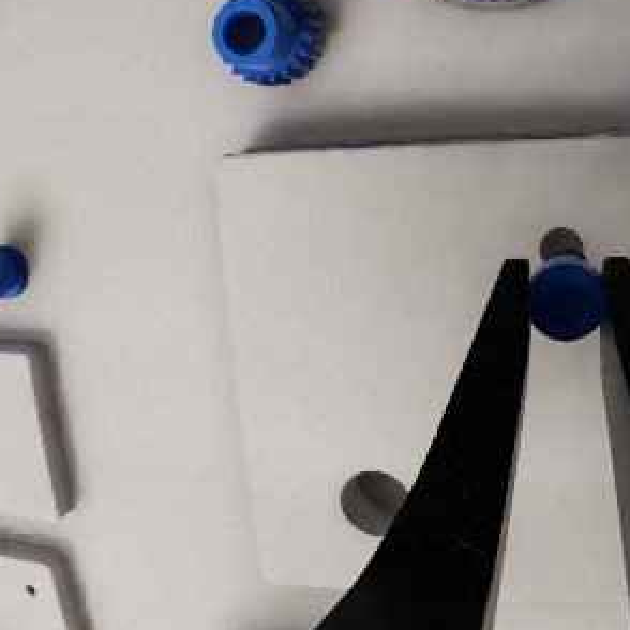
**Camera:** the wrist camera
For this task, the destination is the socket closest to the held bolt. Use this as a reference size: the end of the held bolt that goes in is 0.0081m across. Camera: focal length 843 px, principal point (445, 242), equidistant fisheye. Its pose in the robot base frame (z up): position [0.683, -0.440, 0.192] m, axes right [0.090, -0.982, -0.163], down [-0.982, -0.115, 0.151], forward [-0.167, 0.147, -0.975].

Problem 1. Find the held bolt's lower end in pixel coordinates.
(568, 270)
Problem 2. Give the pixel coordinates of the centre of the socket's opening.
(561, 249)
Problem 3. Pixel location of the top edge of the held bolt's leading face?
(569, 248)
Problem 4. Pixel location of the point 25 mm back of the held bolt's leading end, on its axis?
(566, 299)
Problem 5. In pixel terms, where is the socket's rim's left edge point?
(539, 248)
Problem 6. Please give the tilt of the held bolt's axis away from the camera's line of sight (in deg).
10.9 degrees
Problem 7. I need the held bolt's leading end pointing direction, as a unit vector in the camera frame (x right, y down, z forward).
[0.16, -0.16, 0.97]
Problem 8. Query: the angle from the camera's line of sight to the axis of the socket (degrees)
9.3 degrees
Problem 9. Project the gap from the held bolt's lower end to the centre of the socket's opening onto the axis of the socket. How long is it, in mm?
Unclear when looking along the axis: roughly 5 to 23 mm. A look from the side would help.
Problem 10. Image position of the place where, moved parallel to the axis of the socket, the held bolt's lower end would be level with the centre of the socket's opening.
(570, 258)
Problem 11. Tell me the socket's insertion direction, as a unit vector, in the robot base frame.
[0.00, 0.00, -1.00]
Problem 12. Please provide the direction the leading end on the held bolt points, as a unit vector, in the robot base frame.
[0.00, 0.00, -1.00]
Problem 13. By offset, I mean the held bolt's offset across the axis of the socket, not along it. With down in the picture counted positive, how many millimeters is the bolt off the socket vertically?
2 mm
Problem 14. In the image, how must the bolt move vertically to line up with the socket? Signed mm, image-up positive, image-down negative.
+2 mm
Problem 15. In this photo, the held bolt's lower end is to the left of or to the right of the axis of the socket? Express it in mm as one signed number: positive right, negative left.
+2
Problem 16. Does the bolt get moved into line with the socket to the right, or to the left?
left
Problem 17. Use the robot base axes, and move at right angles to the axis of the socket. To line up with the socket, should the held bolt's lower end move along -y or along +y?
+y
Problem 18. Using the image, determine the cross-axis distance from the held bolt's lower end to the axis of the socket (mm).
3 mm
